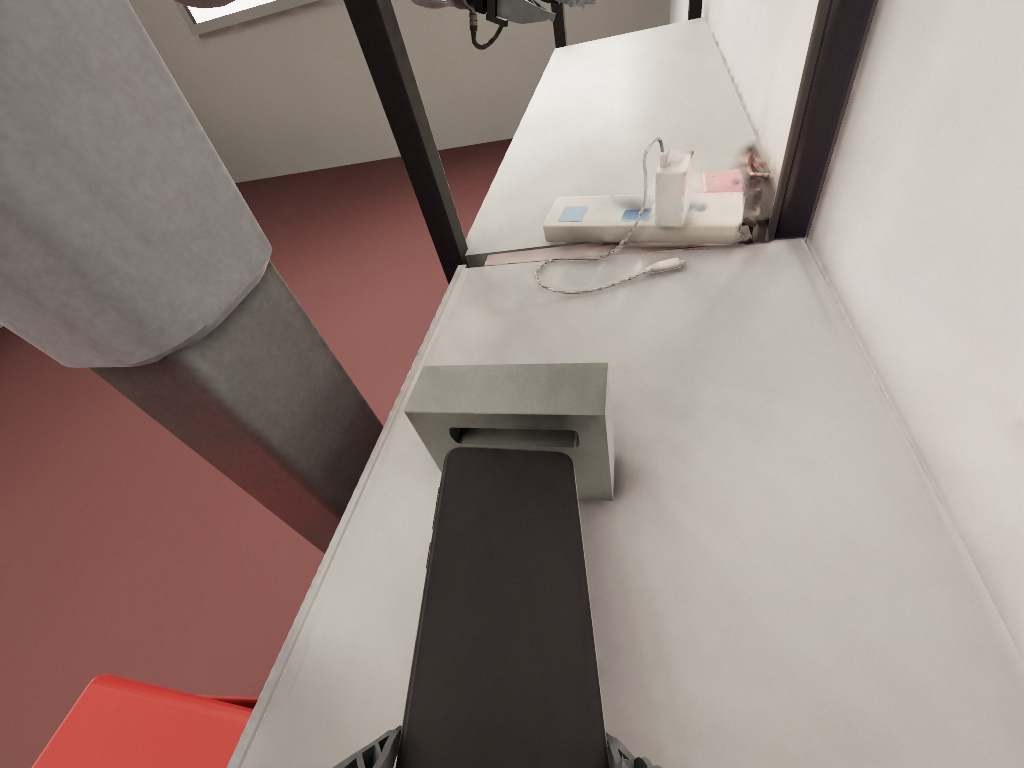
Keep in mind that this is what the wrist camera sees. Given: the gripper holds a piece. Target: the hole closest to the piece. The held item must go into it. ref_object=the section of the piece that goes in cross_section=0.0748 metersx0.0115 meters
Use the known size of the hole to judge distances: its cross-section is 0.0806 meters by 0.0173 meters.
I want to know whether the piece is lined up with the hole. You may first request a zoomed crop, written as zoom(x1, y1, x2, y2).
zoom(220, 258, 730, 768)
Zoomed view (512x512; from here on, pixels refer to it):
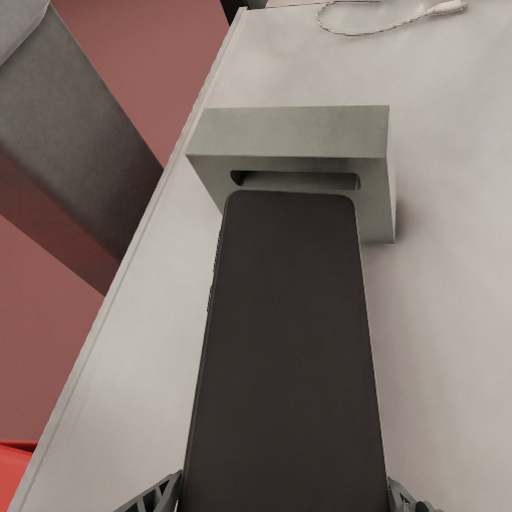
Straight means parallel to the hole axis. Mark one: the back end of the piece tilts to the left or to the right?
right
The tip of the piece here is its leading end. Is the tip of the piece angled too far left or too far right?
Too far left
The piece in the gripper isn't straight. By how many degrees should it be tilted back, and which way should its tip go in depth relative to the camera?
8°, tip toward the camera
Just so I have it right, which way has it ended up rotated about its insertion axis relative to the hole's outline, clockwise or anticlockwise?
Clockwise
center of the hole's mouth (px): [293, 180]
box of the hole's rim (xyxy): [227, 169, 361, 190]
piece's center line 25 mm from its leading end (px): [289, 231]
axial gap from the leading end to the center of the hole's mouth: 11.0 mm
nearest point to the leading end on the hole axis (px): [289, 195]
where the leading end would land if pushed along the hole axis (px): [293, 180]
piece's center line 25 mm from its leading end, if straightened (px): [281, 233]
